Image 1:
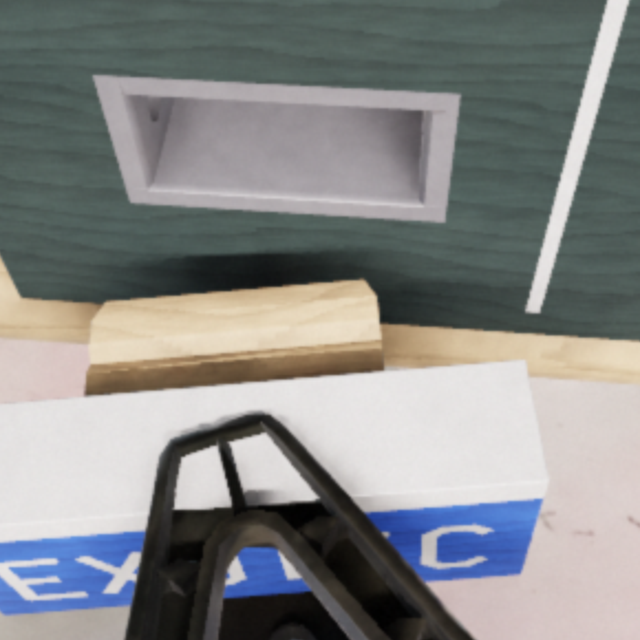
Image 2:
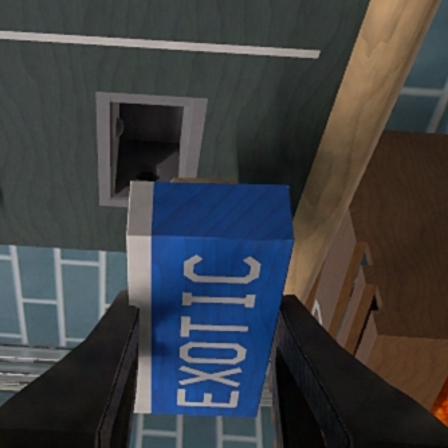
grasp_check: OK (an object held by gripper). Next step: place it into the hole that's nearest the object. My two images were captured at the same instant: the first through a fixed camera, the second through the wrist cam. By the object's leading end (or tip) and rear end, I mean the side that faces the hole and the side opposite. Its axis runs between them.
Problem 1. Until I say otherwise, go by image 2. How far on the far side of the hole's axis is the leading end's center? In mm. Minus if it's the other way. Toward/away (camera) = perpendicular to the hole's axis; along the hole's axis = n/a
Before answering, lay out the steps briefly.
Image 2: leading end at (200, 227), hole at (148, 157)
Image 1: leading end at (241, 317), hole at (280, 153)
Let g be the gap along the axis, d the offset away from image 2's camera, and s the offset to the right in image 2
s ≈ 15.0 mm
In image 2 it looks 17.9 mm out along the axis: 0.79 g + 0.61 d - 0.03 s = 17.9
In image 1 it looks -1.8 mm across the axis (right is positive): -0.98 d + 0.21 s = -1.8
Solving: g = 19.3 mm, d = 5.1 mm
Final answer: 5.1
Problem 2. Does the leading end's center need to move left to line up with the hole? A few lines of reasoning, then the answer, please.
Leading end at (200, 227), hole at (148, 157)
Gap along the axis ≈ 19.3 mm
Pushed straight in, it lands at (201, 169)
Its miss has a component of 53.9 px right
Scale that way ≈ 3.59 px/mm
Offset = 53.9 / 3.59 = 15.0 mm
Final answer: Yes
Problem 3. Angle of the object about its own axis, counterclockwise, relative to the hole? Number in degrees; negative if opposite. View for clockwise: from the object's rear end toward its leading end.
3
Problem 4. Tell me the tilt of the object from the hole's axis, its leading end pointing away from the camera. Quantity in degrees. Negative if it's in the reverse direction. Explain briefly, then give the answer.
If it were straight, the object would be seen about 57° from end-on
It's seen about 48° from end-on
Its rear end leans 57 - 48 = 9° toward the camera, so its leading end points away from the camera
Final answer: 9
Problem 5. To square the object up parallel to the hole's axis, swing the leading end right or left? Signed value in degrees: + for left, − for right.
0
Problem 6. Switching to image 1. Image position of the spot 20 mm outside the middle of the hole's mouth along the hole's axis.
(262, 264)
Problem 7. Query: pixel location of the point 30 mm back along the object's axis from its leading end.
(244, 511)
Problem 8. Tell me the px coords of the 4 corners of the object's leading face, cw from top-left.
(99, 299), (368, 275), (371, 334), (126, 355)
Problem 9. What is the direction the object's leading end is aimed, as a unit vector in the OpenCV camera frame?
[-0.06, -0.82, 0.57]
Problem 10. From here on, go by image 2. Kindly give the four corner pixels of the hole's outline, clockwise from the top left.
(111, 103), (190, 107), (179, 202), (112, 198)
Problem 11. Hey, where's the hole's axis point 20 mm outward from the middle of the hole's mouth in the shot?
(144, 217)
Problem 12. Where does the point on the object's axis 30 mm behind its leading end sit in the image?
(201, 319)
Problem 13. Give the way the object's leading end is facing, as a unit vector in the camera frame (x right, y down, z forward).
[0.04, -0.76, 0.65]
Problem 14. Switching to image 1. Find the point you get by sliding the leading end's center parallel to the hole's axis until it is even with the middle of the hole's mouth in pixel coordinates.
(259, 214)
